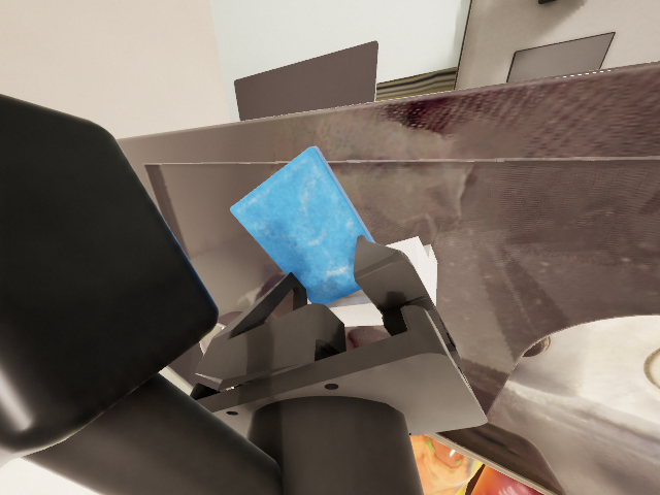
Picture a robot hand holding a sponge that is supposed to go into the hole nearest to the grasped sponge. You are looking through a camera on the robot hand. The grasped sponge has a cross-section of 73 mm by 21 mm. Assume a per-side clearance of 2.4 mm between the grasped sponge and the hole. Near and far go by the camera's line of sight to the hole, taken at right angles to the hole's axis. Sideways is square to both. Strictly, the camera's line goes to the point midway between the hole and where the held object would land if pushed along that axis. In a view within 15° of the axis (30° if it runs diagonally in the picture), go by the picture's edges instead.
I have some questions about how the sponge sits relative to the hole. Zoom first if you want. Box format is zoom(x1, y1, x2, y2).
zoom(190, 130, 420, 360)
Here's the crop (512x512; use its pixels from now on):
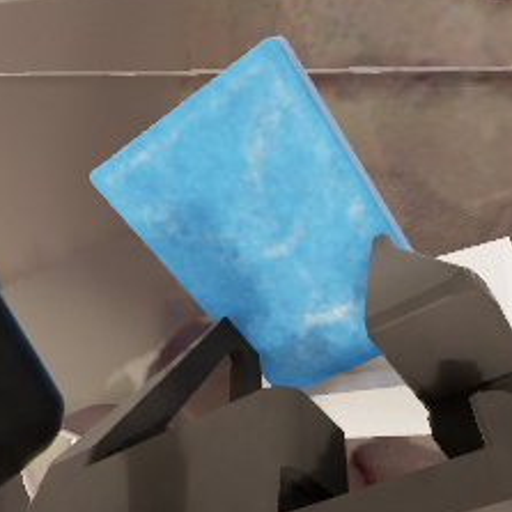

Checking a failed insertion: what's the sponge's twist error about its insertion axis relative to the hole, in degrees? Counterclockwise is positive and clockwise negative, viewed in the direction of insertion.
18°

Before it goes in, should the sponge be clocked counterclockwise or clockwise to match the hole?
clockwise

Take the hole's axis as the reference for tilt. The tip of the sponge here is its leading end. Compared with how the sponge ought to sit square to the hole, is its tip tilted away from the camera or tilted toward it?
Toward it

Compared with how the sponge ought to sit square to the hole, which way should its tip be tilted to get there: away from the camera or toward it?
Away from the camera

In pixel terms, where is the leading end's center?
(360, 349)

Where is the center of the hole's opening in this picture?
(358, 347)

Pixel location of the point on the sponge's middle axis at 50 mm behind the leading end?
(288, 252)

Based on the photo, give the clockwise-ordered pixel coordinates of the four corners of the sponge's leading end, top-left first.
(288, 365), (440, 296), (451, 328), (281, 400)

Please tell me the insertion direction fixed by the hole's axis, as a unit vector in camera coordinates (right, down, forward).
[0.55, 0.72, 0.43]

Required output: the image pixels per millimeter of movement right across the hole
2.5

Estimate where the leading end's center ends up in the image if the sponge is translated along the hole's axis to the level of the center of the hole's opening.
(361, 350)

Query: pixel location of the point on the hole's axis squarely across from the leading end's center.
(357, 346)

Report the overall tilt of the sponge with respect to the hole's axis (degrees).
5°
